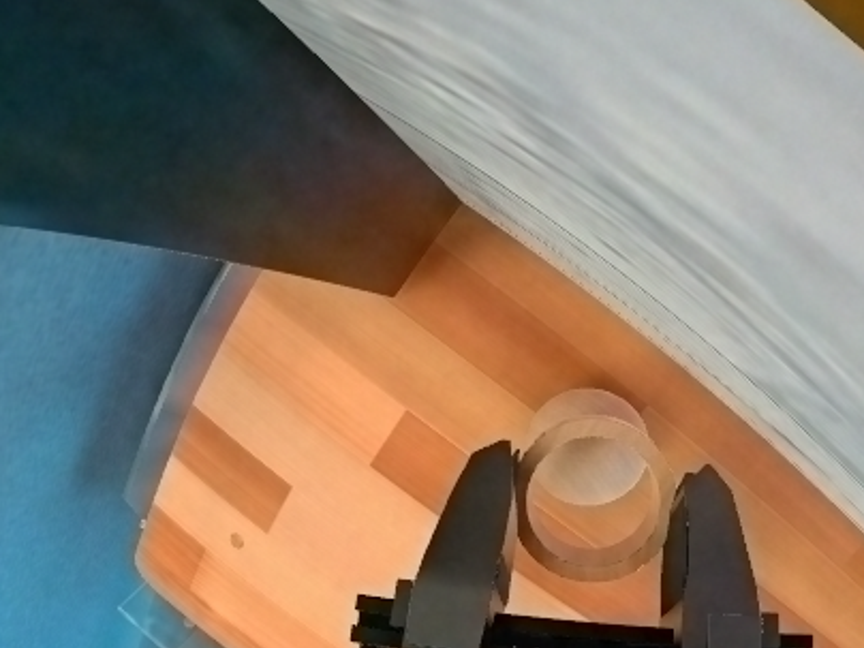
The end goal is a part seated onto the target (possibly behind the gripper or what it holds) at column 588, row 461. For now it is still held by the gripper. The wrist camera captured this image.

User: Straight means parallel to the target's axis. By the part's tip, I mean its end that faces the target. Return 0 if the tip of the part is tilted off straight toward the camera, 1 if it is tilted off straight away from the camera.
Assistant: 1
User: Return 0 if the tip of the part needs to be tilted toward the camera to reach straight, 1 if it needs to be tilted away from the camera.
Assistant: 0
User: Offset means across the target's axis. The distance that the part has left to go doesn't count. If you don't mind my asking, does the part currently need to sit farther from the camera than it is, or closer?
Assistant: closer
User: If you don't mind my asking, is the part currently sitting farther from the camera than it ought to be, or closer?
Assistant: farther
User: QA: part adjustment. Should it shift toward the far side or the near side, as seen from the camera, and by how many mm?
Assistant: Near side, 1 mm
